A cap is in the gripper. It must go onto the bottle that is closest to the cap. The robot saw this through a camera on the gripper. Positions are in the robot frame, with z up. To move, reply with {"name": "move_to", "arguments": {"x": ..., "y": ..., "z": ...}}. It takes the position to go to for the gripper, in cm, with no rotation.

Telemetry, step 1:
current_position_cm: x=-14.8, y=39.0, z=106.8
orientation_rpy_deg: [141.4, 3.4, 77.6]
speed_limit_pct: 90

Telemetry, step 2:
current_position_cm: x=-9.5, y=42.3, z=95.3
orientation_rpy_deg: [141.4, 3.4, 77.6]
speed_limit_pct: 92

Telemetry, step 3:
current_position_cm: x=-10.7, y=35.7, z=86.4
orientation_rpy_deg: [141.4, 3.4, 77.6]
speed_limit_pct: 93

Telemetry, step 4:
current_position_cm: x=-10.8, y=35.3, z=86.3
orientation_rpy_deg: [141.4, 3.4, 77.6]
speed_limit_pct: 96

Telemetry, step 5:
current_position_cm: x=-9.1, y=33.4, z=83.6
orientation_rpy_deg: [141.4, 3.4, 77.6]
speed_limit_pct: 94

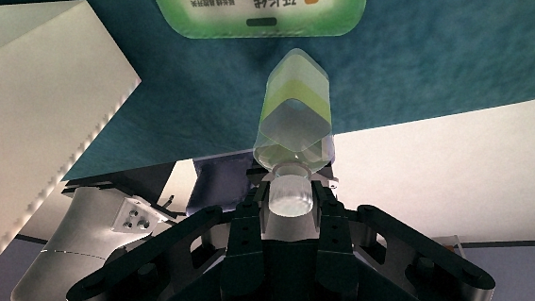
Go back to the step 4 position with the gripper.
{"name": "move_to", "arguments": {"x": -10.8, "y": 35.3, "z": 86.3}}
